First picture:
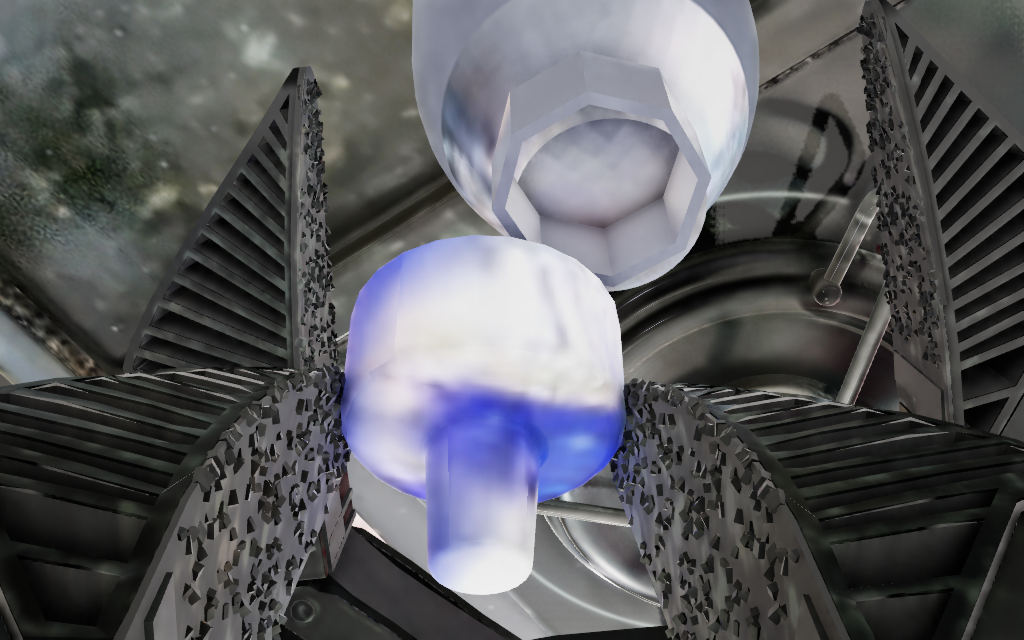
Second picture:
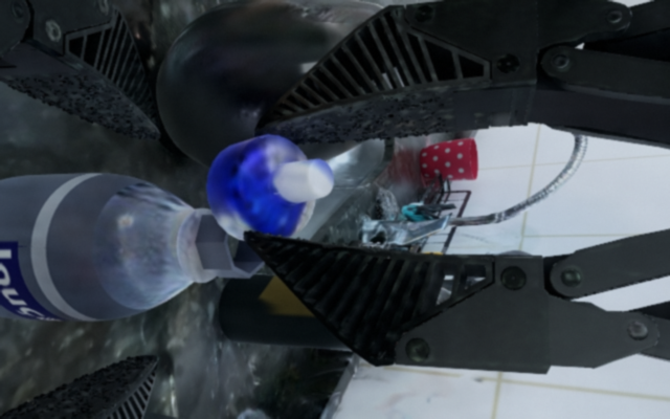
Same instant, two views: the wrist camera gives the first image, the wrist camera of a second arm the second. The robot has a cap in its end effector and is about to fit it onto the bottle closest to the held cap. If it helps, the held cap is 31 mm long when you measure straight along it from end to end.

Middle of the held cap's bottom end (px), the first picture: (485, 327)
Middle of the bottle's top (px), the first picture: (601, 194)
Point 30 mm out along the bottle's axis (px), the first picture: (626, 343)
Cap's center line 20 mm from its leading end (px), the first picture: (482, 475)
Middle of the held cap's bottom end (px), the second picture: (248, 192)
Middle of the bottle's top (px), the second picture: (248, 240)
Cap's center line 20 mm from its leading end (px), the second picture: (293, 183)
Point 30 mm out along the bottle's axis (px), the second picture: (329, 239)
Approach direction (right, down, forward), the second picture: [-0.89, 0.04, 0.45]
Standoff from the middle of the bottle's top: 8.0 mm
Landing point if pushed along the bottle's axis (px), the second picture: (227, 193)
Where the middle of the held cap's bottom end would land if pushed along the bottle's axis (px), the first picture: (485, 290)
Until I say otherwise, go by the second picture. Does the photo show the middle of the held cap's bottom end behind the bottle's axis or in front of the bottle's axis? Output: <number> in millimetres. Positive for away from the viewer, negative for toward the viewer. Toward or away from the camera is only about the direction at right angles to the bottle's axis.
-9.9
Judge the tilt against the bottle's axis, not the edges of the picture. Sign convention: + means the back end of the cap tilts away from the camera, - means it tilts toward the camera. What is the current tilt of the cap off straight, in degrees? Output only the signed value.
-15
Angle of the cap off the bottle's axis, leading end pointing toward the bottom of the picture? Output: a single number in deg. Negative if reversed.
4
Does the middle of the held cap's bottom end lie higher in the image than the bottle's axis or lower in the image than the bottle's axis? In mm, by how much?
15.1 mm higher
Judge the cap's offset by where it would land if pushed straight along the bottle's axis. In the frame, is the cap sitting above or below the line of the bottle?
Above
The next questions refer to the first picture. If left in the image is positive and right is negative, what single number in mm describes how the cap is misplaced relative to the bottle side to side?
+14.1 mm
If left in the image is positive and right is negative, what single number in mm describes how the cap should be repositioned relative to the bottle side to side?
-14.1 mm
